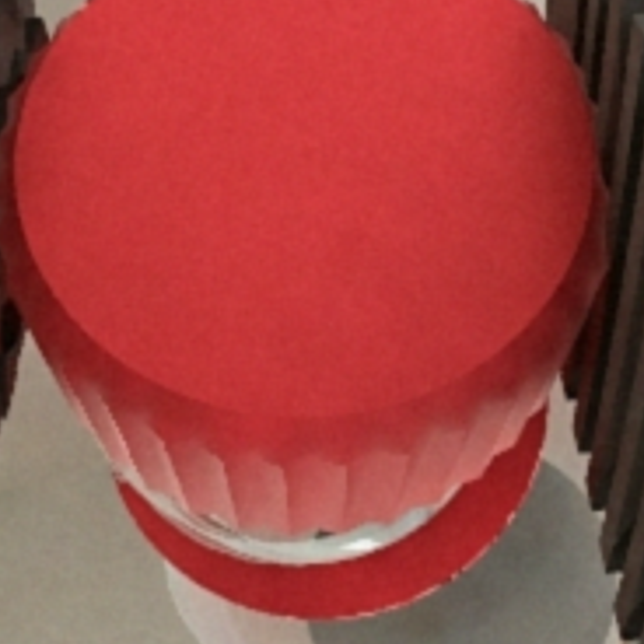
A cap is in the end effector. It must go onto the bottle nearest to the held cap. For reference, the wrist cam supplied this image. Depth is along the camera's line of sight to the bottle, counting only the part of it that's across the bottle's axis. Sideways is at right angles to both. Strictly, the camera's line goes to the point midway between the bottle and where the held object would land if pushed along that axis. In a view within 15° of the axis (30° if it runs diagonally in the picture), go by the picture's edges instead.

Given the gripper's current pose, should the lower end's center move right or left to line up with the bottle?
Left

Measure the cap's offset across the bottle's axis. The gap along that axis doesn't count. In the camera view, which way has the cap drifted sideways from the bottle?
To the right

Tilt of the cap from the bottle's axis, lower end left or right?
Left

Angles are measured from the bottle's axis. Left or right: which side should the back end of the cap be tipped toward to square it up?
Left

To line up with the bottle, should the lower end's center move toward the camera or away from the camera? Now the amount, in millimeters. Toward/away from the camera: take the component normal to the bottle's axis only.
Toward, 1 mm

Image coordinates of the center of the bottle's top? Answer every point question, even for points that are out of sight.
[279, 336]

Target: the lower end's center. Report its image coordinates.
[305, 284]

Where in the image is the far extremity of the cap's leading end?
[187, 93]

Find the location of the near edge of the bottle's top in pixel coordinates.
[388, 512]

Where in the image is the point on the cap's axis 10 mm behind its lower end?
[304, 202]

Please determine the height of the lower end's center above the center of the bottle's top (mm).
4 mm

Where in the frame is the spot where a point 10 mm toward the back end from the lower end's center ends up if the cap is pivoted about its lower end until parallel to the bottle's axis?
[269, 218]

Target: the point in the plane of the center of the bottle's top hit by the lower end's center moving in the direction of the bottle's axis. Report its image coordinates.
[316, 304]

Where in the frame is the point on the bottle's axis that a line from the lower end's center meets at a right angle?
[266, 317]
